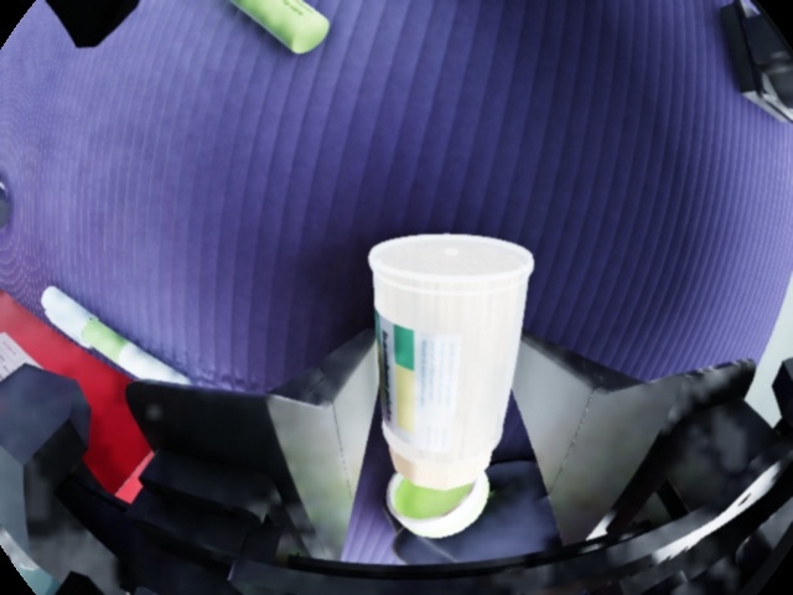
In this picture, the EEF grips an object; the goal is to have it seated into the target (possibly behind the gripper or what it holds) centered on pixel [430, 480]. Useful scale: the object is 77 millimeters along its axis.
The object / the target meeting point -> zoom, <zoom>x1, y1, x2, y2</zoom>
<zoom>160, 175, 580, 595</zoom>
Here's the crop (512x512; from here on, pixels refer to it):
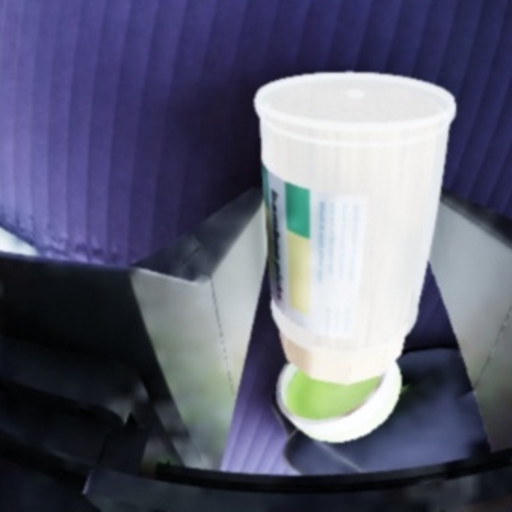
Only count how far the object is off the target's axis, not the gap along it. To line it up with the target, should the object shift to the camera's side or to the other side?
the other side
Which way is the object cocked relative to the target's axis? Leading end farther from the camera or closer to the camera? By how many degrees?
farther, 15 degrees
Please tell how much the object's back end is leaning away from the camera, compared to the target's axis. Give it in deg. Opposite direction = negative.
-15
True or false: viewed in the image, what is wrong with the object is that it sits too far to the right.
True
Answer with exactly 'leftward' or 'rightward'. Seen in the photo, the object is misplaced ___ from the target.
rightward
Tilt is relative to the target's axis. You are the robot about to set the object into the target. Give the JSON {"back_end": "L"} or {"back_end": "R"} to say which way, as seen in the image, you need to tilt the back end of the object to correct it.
{"back_end": "L"}
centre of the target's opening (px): (330, 372)
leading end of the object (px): (342, 334)
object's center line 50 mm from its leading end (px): (351, 198)
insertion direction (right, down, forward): [0.47, 0.85, 0.25]
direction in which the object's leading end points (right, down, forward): [0.03, 0.92, 0.38]
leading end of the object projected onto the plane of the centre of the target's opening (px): (365, 369)
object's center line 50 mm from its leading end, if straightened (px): (263, 211)
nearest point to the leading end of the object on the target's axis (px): (304, 339)
